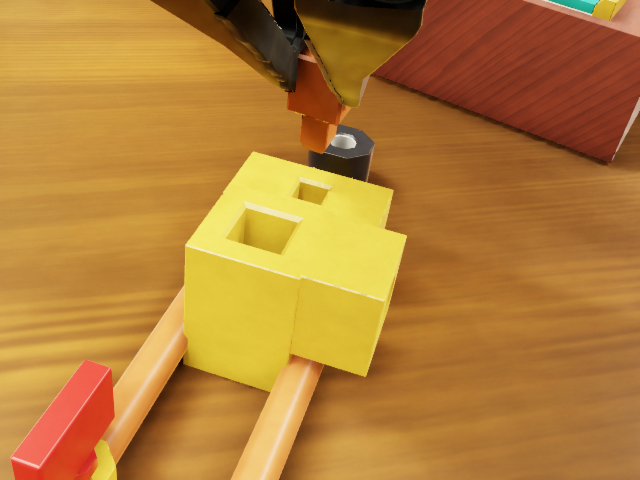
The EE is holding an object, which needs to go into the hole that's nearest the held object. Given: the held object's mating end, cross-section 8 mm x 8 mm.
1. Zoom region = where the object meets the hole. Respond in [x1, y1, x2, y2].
[210, 60, 420, 270]
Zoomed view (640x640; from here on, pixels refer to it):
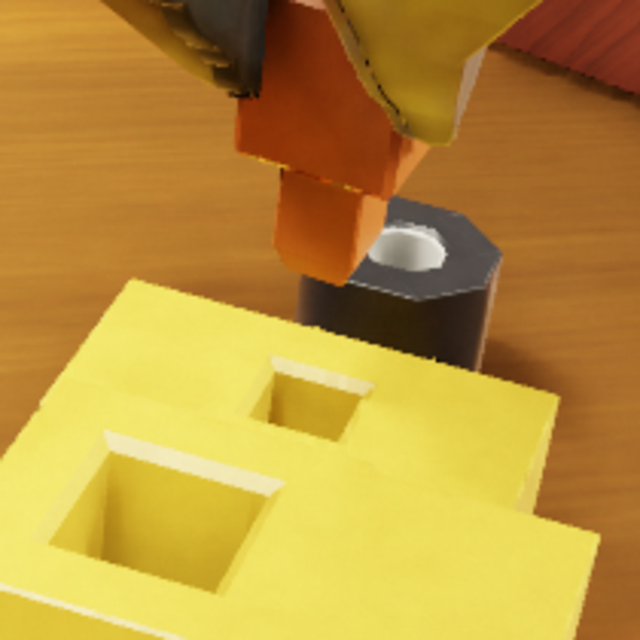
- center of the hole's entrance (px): (306, 398)
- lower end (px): (324, 264)
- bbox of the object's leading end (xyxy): [276, 235, 371, 293]
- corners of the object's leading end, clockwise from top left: (304, 235), (371, 257), (344, 293), (276, 271)
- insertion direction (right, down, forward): [-0.13, 0.77, 0.62]
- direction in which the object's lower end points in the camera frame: [-0.11, 0.74, 0.66]
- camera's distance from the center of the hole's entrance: 21.2 cm
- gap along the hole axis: 11 mm
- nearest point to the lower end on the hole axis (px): (321, 296)
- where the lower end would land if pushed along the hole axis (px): (309, 365)
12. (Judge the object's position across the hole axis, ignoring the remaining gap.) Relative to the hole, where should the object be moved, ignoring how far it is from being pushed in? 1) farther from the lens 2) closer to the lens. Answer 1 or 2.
2
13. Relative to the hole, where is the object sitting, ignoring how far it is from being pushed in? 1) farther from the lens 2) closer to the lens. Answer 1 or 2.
1
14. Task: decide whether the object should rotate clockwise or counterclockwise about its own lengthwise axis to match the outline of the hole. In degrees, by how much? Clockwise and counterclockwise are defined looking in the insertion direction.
counterclockwise, 5°
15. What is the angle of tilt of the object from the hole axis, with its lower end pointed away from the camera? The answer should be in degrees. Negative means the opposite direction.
3
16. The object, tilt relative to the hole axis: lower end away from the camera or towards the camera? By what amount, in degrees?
away, 3°
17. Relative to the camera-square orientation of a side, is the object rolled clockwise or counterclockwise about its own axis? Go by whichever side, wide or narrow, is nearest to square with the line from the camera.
clockwise
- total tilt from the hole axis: 3°
